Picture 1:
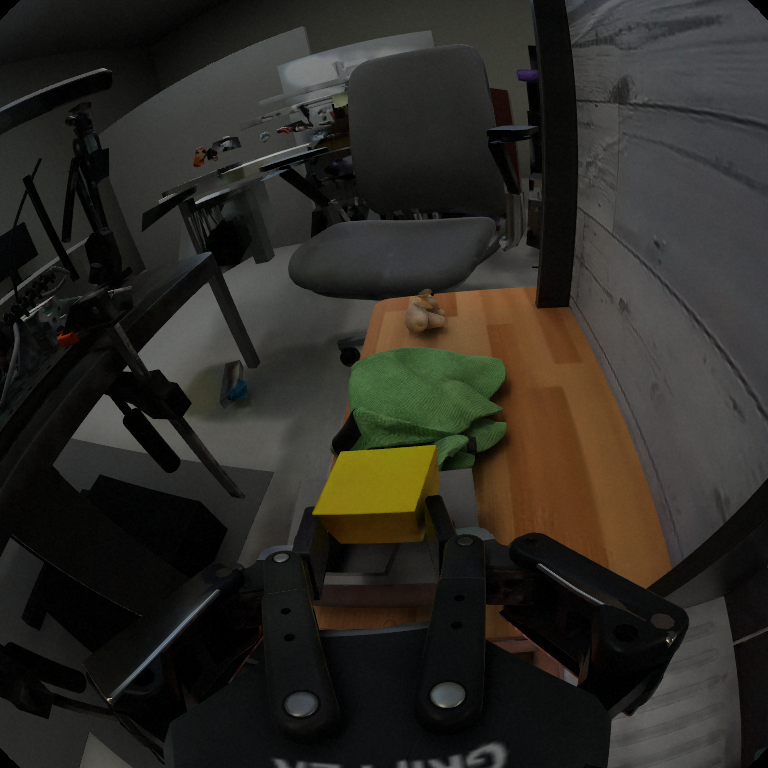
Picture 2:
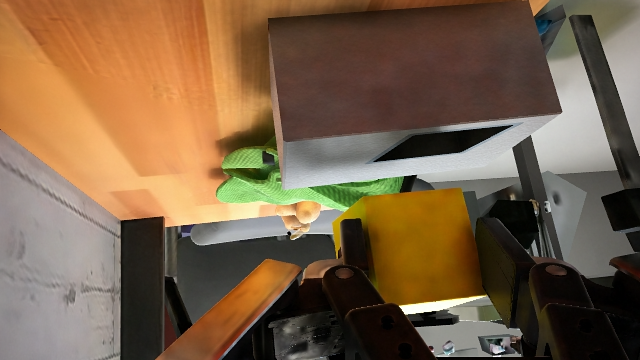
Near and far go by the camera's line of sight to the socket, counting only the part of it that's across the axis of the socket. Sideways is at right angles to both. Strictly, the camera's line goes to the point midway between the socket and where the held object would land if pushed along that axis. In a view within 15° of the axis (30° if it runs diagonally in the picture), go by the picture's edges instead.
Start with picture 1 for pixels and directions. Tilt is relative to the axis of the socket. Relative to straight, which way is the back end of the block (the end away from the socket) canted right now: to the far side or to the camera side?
Camera side
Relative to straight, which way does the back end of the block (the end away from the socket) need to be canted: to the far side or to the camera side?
Far side
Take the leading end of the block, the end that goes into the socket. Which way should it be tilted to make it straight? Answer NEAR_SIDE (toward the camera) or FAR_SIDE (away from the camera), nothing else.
NEAR_SIDE
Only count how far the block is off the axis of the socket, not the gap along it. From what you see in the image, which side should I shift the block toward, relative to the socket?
The left
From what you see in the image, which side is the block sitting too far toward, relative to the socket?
The right
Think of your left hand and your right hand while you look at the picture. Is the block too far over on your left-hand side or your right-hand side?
It's too far over on the right-hand side.
